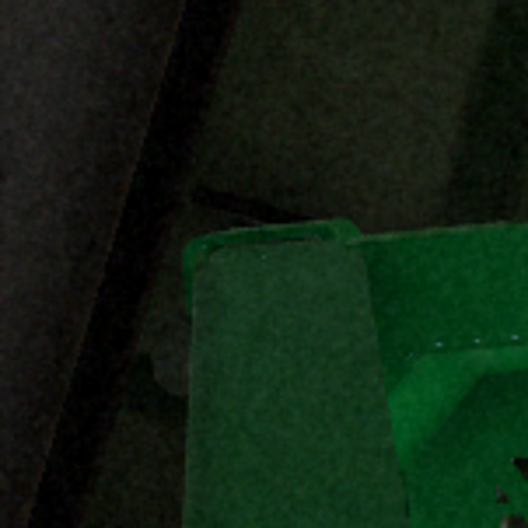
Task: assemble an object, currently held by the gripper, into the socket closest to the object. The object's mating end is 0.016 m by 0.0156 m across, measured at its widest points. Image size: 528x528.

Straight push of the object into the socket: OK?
No. Swing the object's tail end 8° left and 13° up in the image, pivoting on its leading end. Move the object 2.4 mm left and 0.7 mm down in the image. Then push it straight in.
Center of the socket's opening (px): (266, 310)
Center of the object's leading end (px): (281, 307)
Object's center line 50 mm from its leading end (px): (290, 457)
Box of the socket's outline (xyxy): [192, 235, 341, 384]
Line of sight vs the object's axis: 17°
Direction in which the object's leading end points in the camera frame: [-0.06, -0.25, 0.97]
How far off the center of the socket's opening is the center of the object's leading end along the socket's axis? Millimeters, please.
Can't tell exactly from nearly end-on: about 0 to 29 mm. A side view would help.
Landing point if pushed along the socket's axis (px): (287, 304)
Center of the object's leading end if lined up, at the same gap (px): (261, 313)
